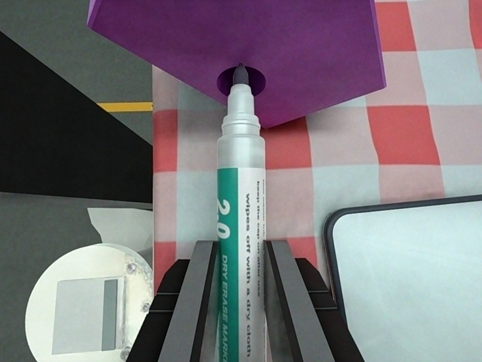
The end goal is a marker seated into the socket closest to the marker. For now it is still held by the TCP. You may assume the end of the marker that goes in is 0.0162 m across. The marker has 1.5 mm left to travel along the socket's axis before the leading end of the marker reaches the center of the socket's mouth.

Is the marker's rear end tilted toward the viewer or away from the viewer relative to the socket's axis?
Away
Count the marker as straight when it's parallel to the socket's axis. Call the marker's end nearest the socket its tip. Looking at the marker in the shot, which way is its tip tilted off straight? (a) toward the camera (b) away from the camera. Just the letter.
a
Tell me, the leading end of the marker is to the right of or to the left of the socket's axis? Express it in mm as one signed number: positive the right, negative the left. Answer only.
-0.1
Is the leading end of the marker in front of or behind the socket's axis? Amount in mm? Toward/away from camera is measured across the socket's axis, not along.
In front, 12.9 mm
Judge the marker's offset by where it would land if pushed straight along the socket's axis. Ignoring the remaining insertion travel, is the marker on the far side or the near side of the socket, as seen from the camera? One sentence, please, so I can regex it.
It is on the near side.
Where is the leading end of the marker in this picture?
[240, 63]
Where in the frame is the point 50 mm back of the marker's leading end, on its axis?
[241, 210]
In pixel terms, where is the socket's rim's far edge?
[241, 99]
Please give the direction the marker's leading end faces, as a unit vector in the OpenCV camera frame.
[0.00, -1.00, 0.01]
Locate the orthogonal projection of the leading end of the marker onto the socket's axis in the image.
[241, 88]
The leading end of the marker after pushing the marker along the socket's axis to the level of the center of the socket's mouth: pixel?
[240, 59]
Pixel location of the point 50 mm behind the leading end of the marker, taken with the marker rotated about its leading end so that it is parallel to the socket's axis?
[242, 212]
